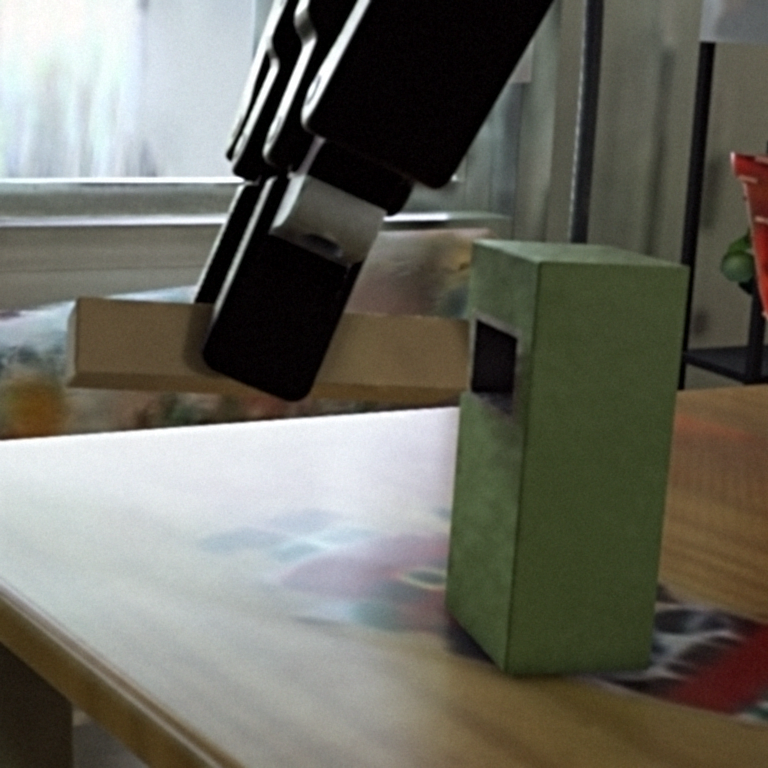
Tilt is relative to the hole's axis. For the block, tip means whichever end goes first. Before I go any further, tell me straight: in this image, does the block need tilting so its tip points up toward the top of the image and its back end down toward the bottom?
Yes
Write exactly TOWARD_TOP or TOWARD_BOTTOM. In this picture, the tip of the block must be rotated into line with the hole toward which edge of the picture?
TOWARD_TOP
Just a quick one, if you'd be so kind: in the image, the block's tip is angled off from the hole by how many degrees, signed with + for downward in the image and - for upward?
+1.6°
